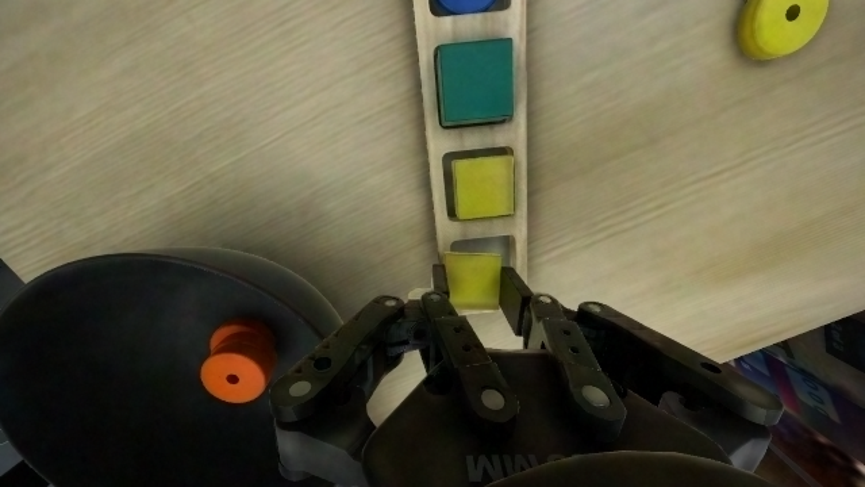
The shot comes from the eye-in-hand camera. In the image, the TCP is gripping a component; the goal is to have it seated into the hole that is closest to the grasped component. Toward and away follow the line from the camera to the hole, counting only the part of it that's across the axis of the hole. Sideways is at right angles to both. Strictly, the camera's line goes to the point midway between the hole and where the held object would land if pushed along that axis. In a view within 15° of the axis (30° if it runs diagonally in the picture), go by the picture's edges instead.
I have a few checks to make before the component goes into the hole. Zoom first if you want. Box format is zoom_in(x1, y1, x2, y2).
zoom_in(360, 200, 550, 390)
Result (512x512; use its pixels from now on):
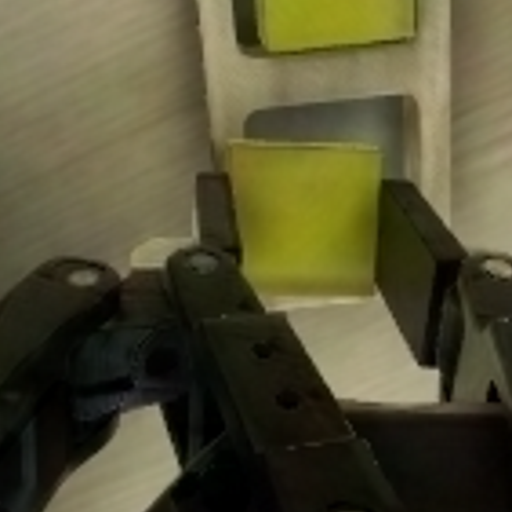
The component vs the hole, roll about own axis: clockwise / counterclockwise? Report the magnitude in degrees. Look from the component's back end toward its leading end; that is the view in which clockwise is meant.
8.7° clockwise
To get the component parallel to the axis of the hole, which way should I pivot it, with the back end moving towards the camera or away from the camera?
Away
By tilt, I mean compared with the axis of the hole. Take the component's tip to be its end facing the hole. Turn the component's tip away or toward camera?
toward
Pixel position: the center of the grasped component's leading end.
(294,213)
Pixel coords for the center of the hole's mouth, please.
(334,184)
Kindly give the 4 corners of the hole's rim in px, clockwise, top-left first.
(241,111), (419,91), (422,252), (255,270)
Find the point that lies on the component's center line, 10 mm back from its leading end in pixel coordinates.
(302,221)
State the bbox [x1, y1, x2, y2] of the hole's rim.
[241, 91, 422, 270]
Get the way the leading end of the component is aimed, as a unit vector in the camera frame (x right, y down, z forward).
[-0.04, -0.05, 1.00]
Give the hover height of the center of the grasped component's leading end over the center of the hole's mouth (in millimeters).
5.0
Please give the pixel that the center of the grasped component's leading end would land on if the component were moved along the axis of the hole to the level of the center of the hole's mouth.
(291,204)
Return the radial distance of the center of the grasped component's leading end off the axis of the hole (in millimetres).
11.0
